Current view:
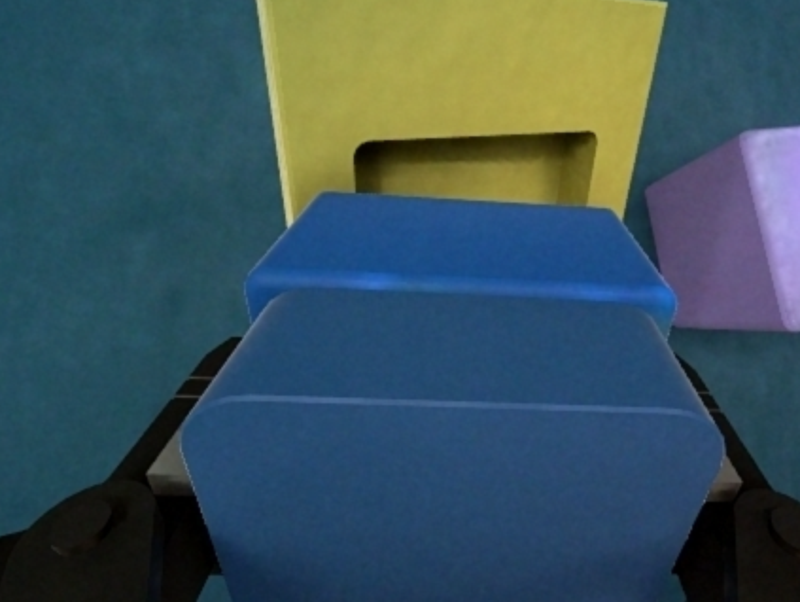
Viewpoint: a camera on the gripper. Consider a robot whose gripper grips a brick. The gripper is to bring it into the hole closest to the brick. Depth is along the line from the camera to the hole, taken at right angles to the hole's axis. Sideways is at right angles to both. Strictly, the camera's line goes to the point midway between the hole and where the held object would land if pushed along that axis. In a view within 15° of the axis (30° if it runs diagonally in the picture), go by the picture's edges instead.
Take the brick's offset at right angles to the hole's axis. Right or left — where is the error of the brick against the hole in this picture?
Left

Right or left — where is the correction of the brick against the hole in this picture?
Right

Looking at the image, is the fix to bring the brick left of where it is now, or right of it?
The fix is to bring it right.

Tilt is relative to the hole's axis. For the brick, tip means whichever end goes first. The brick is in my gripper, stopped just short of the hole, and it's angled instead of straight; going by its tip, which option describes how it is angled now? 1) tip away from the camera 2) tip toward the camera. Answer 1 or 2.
1

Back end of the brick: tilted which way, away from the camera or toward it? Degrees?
Toward the camera, 15.1°

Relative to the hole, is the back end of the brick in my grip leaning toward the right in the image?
No
